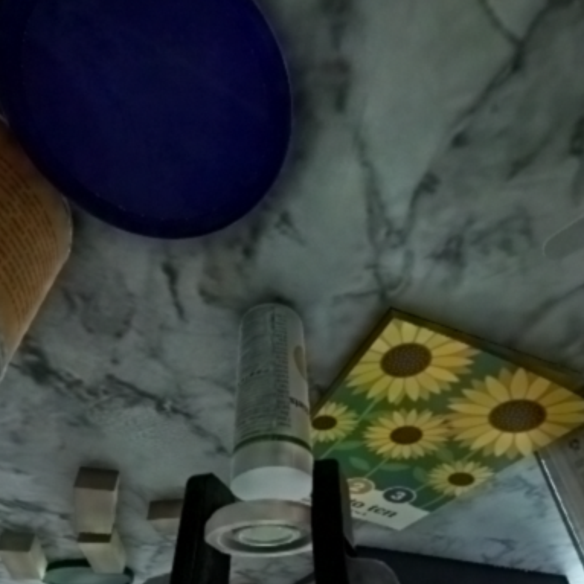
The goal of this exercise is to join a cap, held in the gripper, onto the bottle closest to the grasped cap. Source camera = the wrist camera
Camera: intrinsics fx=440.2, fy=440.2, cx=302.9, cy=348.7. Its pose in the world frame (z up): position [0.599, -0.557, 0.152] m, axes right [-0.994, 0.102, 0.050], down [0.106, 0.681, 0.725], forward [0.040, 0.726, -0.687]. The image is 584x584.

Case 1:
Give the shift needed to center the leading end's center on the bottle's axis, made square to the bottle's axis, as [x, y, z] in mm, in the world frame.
[1.0, 17.9, 0.0]

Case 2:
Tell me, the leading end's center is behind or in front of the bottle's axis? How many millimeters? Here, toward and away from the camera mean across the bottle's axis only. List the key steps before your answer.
Leading end at (266, 519), bottle at (272, 487)
Gap along the axis ≈ 18.4 mm
Pushed straight on, it lands at (267, 461)
Its miss has a component of 26.2 px toward the viewer
Scale that way ≈ 1.47 px/mm
Offset = 26.2 / 1.47 = 17.8 mm
=> in front, 17.8 mm

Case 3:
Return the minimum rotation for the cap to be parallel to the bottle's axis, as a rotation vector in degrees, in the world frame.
[4, -1, 0]

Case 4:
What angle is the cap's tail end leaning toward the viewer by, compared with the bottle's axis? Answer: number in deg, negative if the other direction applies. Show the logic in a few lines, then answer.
If it were straight, the cap would be seen about 68° from end-on
It's seen about 71° from end-on
Its tail end leans 71 - 68 = 3° away from the viewer, so its leading end points toward the viewer
=> -3

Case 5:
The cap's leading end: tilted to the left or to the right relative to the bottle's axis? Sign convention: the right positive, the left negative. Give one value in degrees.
0
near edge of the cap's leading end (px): (266, 498)
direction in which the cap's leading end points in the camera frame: [-0.04, -0.77, 0.64]
